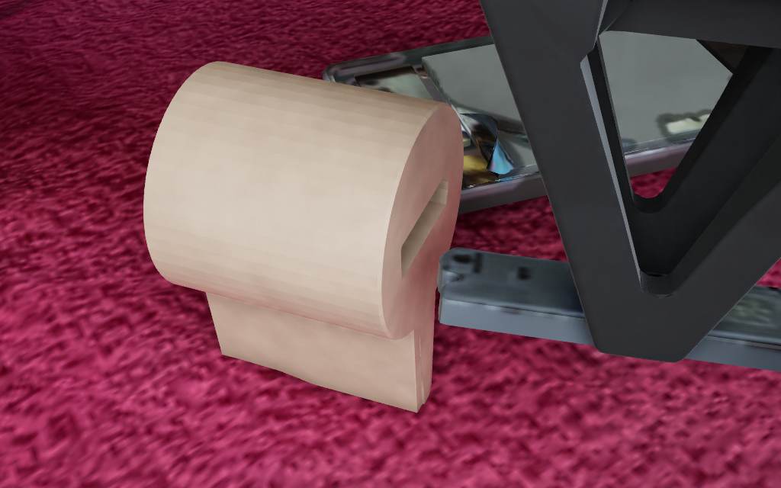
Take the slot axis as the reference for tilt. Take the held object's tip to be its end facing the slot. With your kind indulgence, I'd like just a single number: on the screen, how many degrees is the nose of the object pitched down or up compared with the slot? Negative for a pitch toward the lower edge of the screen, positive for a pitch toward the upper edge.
-6°

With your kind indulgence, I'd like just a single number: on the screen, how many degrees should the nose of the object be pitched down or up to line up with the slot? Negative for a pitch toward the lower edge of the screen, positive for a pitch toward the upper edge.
+6°

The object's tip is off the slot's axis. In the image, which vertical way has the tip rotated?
Down

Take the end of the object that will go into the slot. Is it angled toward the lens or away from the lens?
Toward the lens

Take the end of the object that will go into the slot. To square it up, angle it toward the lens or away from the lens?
Away from the lens

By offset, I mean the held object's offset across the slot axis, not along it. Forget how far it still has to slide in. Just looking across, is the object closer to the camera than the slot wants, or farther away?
closer

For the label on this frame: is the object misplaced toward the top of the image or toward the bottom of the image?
Bottom

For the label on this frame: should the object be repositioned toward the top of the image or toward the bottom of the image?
Top

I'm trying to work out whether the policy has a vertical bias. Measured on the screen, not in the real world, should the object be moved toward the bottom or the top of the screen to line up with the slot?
Top
